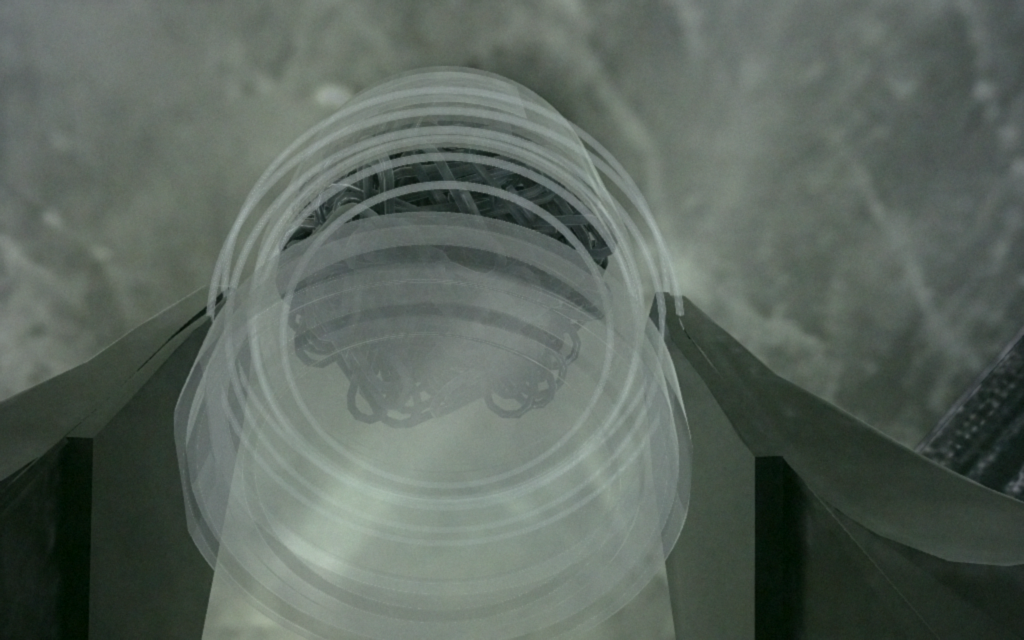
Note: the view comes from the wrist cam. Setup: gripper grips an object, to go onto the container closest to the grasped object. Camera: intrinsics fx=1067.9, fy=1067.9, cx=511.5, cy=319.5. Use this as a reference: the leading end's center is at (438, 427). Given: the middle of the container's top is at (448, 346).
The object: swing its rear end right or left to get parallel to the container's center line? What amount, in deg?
Right, 3°

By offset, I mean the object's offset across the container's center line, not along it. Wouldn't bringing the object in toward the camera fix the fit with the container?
Yes

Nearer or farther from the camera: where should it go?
nearer

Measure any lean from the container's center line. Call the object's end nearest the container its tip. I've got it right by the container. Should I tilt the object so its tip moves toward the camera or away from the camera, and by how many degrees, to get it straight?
Tip away from the camera, 10°

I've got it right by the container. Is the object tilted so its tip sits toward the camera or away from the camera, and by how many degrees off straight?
Tip toward the camera, 10°

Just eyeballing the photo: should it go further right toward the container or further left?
It should go further right.

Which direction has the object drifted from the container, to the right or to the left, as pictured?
It has drifted to the left.
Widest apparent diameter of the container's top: 393 px
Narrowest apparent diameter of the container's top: 357 px
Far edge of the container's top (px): (447, 515)
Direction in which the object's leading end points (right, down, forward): [0.00, -0.53, 0.85]
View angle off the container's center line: 24°
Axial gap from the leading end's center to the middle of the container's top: 6 mm
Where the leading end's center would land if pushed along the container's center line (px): (438, 404)
